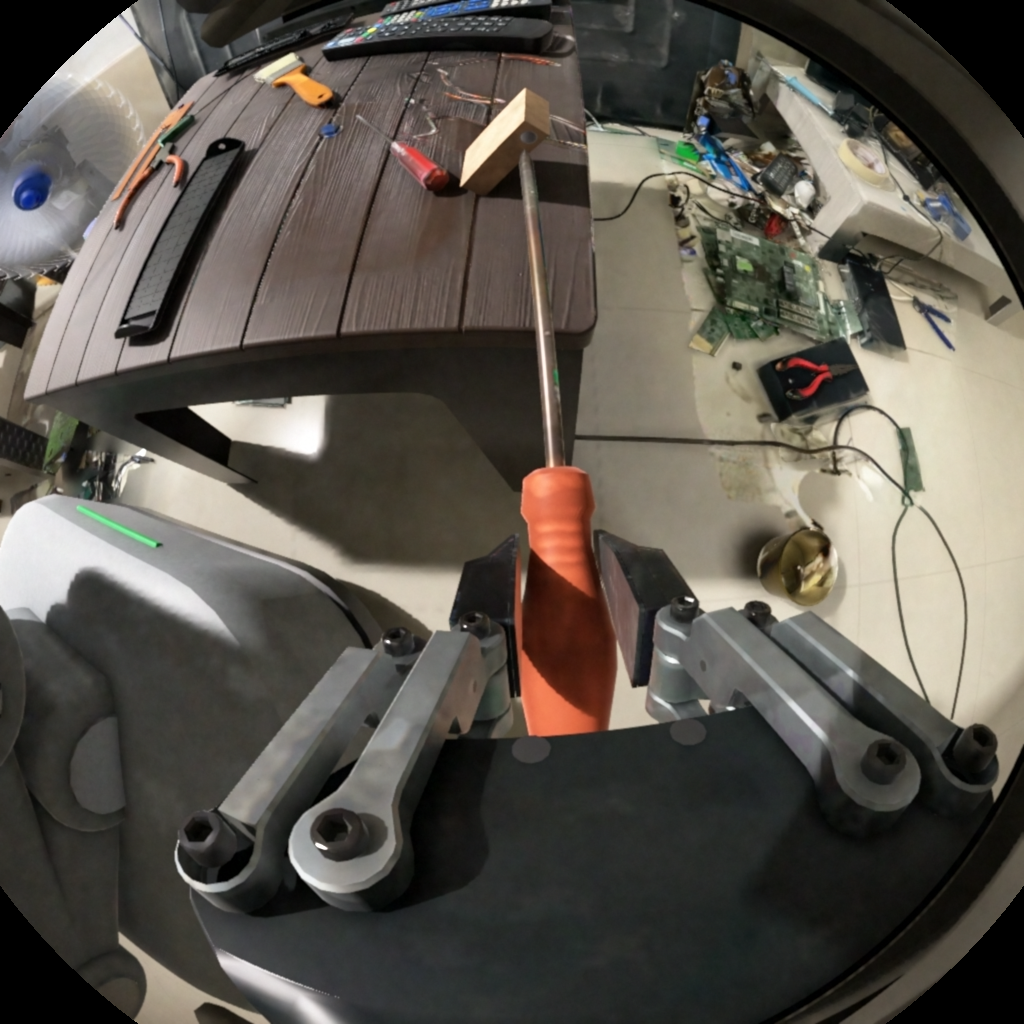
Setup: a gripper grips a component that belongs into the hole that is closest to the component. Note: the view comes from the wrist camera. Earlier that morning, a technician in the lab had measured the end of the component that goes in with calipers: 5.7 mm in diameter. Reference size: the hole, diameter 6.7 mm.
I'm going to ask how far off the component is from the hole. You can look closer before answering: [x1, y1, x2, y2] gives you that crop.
[480, 100, 580, 200]
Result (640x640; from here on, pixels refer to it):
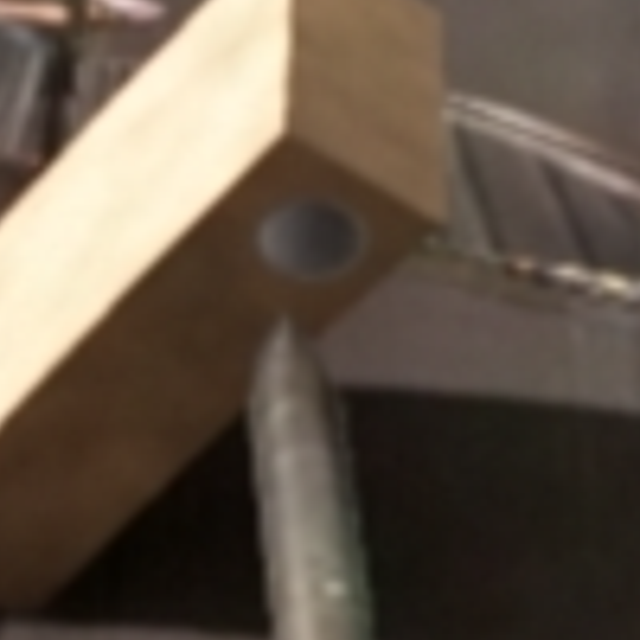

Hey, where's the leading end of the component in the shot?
x=284, y=318

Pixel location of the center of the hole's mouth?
x=310, y=238

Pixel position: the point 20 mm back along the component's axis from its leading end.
x=308, y=500

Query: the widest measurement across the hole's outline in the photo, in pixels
99

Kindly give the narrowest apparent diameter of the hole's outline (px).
72

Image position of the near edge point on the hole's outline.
x=312, y=201

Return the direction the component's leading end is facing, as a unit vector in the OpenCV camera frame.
[-0.06, -1.00, 0.07]

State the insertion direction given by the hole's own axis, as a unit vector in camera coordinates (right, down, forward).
[0.04, -0.99, 0.11]

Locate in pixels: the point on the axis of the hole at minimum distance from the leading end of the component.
x=308, y=313

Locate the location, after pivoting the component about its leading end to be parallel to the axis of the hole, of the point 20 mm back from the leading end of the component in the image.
x=277, y=490

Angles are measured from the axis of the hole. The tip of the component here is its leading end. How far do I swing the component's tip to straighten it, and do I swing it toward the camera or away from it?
2°, away from the camera

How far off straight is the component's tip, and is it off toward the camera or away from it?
2°, toward the camera

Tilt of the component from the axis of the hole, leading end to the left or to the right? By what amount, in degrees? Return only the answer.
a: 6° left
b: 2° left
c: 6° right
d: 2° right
a

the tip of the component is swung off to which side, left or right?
left

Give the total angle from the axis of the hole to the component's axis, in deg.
6
